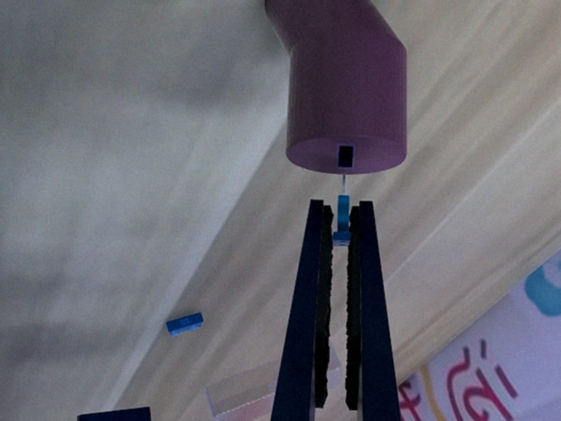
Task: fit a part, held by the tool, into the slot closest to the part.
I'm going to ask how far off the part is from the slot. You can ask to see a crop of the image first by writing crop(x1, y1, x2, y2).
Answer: crop(270, 90, 410, 230)
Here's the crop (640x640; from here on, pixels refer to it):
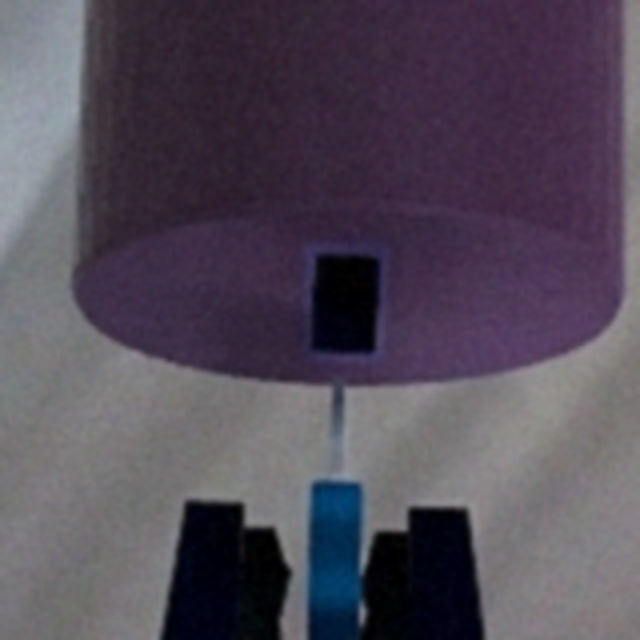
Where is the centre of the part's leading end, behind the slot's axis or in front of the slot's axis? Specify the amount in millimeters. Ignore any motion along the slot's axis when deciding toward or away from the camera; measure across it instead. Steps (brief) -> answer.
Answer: Leading end at [337, 397], slot at [345, 306]
Gap along the axis ≈ 4.4 mm
Pushed straight in, it lands at [339, 329]
Its miss has a component of 23.5 px away from the viewer
Scale that way ≈ 5.16 px/mm
Offset = 23.5 / 5.16 = 4.6 mm
So: 4.6 mm behind
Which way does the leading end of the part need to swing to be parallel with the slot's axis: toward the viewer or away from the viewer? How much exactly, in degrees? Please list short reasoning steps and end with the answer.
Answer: If it were straight, the part would be seen about 73° from end-on
It's seen about 79° from end-on
Its tail end leans 79 - 73 = 6° away from the viewer, so its leading end points toward the viewer
So: 6° away
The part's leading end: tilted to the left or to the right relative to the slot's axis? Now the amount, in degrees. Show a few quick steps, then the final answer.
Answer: Leading end at [337, 397]
10 mm back along its center line: [333, 557]
If it were straight, that would be at [333, 554]
The difference has a component of 0.1 px to the right
At about 16.36 px/mm, that's 0.1 / 16.36 = 0.0 mm
Its tail end leans asin(0.0 / 10) = 0° that way
So: 0°
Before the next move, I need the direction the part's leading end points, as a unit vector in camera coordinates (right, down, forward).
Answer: [0.04, -0.99, 0.14]
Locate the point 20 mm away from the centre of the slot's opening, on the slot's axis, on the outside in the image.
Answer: [337, 629]
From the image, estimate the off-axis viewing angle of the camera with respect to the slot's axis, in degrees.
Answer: 71
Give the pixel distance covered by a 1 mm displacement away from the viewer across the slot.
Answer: 5.3
